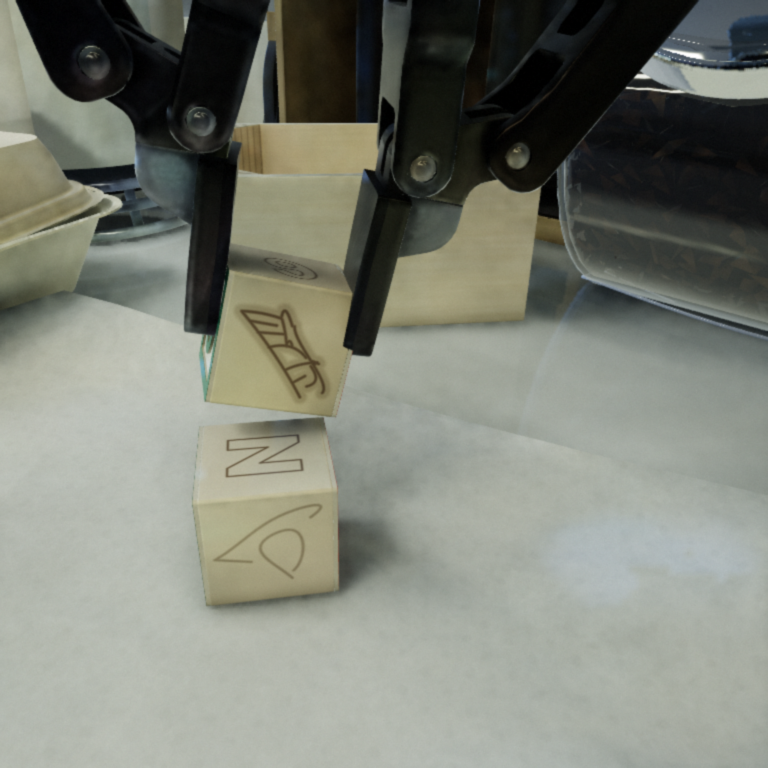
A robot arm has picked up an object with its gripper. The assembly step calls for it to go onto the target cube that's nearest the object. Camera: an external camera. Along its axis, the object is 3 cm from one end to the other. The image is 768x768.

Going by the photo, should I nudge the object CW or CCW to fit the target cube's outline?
Nudge it 5° CW.
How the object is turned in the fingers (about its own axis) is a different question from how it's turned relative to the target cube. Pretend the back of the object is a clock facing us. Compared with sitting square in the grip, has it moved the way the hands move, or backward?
It has moved backward, 7°.
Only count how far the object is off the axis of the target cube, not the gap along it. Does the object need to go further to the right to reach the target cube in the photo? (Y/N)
N
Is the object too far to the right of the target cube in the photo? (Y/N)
Y
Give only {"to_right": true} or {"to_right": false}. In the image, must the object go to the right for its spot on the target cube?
{"to_right": false}
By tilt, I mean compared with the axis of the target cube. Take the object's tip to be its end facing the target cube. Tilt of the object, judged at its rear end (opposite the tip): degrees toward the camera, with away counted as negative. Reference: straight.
-6°
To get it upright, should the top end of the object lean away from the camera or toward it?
toward
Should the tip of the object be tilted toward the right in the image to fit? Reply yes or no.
yes
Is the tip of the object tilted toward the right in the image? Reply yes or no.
no
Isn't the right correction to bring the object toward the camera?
Yes
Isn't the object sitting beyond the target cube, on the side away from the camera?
Yes
